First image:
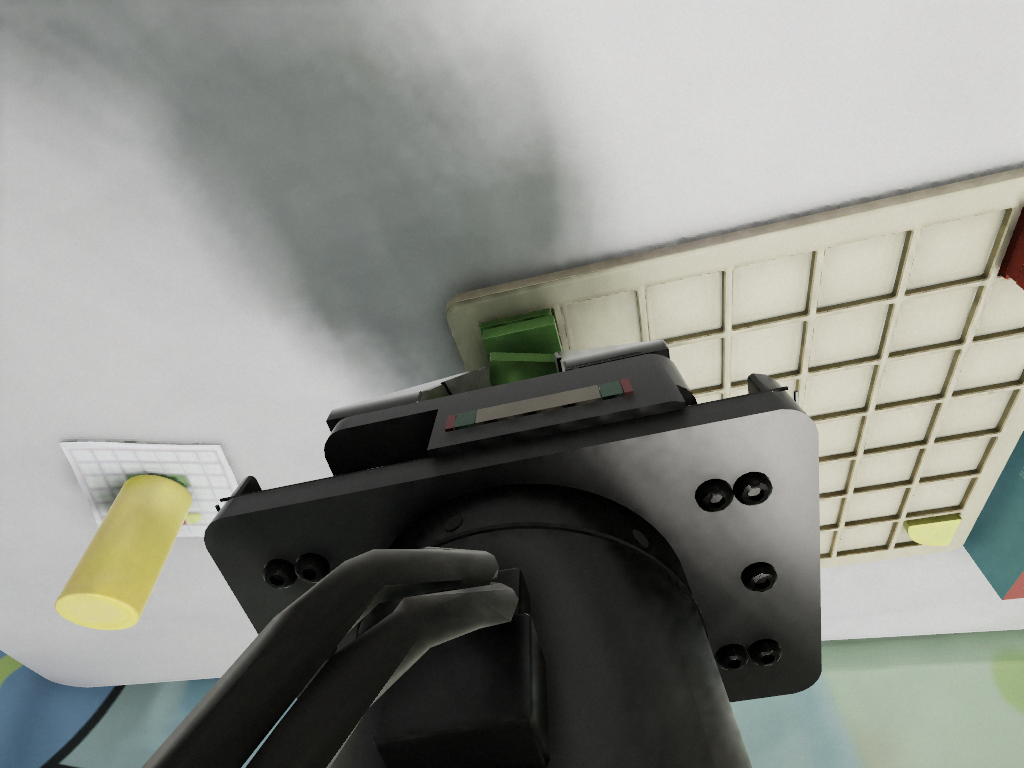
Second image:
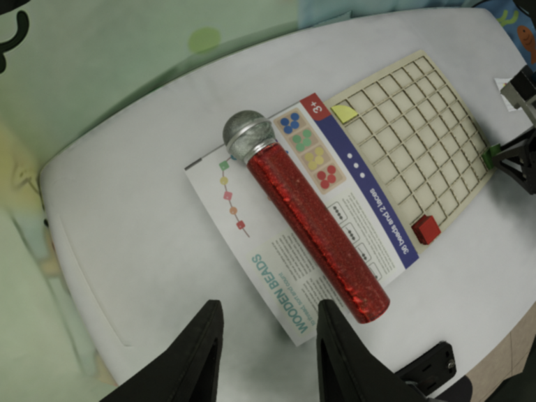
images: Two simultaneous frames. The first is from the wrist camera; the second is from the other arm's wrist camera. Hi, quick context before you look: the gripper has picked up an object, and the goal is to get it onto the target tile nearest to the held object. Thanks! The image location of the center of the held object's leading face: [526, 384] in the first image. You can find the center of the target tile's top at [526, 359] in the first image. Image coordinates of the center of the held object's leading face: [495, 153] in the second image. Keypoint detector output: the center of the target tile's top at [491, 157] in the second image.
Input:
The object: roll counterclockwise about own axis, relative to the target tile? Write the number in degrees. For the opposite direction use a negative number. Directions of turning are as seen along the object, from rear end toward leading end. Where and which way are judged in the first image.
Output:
-16.5

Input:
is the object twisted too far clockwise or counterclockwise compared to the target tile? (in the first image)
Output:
clockwise

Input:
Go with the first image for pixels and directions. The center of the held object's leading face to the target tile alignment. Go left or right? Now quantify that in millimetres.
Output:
right, 0.6 mm

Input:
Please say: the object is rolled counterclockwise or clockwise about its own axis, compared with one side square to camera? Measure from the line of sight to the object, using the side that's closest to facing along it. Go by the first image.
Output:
clockwise

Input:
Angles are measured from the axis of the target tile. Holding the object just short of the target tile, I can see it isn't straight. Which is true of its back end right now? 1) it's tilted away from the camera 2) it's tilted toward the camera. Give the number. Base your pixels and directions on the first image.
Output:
2

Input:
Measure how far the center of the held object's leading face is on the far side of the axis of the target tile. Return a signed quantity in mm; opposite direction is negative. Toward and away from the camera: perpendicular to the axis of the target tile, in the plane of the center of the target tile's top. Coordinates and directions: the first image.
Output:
3.1
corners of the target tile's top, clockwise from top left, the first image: [481, 339], [554, 323], [568, 378], [501, 391]
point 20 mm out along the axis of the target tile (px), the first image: [528, 398]
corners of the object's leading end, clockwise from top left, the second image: [489, 147], [497, 143], [501, 160], [493, 164]
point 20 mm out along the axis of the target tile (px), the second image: [500, 154]
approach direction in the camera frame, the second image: [0.00, 0.11, 0.99]
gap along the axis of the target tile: 9.7 mm
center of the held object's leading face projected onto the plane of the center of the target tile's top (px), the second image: [491, 155]
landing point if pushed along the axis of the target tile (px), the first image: [525, 366]
